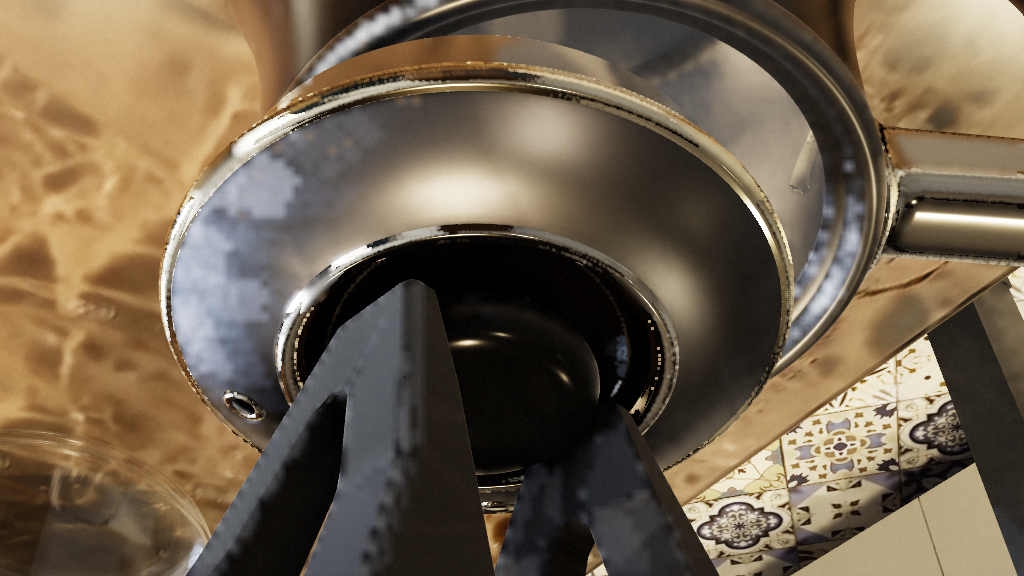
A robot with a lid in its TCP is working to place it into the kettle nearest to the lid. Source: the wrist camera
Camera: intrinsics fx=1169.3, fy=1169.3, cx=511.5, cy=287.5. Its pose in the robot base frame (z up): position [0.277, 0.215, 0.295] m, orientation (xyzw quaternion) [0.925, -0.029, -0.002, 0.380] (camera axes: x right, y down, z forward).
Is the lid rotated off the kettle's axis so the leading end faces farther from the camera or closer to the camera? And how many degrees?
0 degrees
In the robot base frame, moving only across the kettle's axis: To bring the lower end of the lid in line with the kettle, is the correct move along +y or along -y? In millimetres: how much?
8 mm -y
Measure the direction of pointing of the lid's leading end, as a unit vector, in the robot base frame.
[0.01, 0.00, -1.00]
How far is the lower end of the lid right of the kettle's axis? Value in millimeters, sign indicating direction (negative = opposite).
-12
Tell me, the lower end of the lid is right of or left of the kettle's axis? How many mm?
12 mm left
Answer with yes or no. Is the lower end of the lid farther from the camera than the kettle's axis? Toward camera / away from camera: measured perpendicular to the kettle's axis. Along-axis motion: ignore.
no
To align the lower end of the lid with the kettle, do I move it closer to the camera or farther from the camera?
farther
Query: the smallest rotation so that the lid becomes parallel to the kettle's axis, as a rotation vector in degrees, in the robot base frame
[0, 0, 0]
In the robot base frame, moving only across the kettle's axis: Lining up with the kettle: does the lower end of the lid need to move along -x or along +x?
+x
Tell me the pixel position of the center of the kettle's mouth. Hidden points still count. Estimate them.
(567, 253)
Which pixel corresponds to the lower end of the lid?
(479, 253)
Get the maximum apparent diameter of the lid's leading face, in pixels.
522
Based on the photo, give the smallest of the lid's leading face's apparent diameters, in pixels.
384
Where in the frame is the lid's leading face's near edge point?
(462, 30)
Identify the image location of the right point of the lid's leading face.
(738, 244)
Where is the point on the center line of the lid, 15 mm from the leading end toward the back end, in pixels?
(478, 334)
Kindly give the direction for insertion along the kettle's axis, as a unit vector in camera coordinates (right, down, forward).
[-0.02, -0.70, 0.71]
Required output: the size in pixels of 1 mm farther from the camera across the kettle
5.0
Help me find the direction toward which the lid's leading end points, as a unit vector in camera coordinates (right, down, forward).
[-0.01, -0.70, 0.71]
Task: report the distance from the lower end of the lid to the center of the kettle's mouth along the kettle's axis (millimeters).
8
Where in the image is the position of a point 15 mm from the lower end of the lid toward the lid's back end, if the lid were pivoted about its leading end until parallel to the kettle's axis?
(479, 333)
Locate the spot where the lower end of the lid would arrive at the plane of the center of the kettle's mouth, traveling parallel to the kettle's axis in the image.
(479, 215)
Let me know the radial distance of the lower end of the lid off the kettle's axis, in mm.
15
